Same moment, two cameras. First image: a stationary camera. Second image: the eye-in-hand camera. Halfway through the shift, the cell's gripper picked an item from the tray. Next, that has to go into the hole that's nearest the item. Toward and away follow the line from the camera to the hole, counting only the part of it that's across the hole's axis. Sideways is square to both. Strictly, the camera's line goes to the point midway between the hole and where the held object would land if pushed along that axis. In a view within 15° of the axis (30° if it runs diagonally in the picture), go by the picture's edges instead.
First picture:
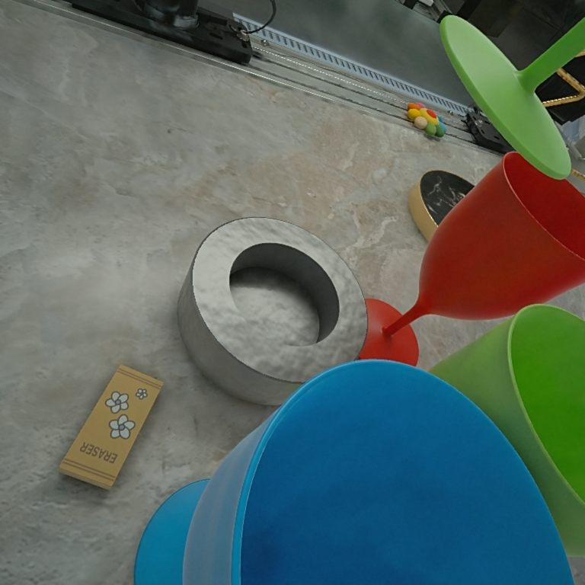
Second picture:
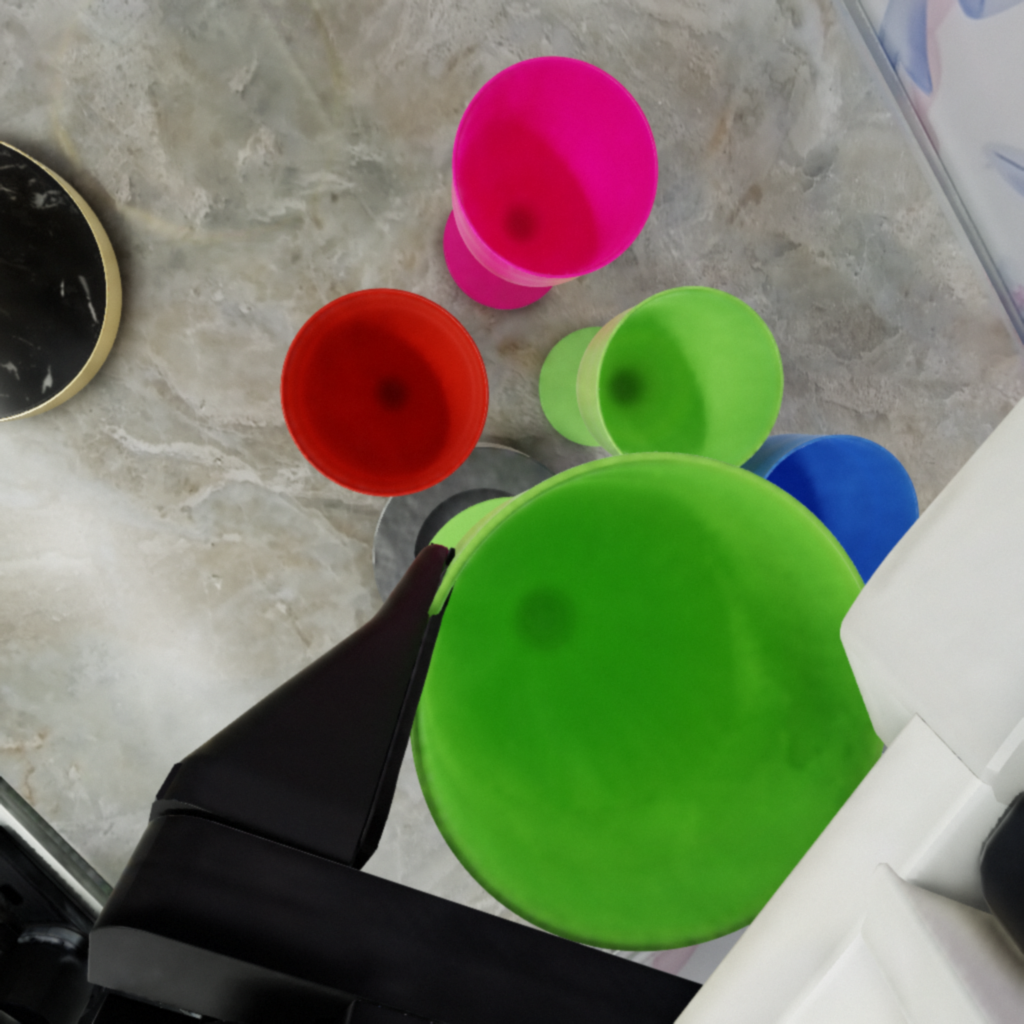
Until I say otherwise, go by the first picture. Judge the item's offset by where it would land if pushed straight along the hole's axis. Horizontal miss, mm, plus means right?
19.2 mm

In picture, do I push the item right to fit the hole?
No

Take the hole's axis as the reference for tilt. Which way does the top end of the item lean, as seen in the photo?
Right

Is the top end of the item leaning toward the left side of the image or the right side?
Right side

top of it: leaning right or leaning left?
right
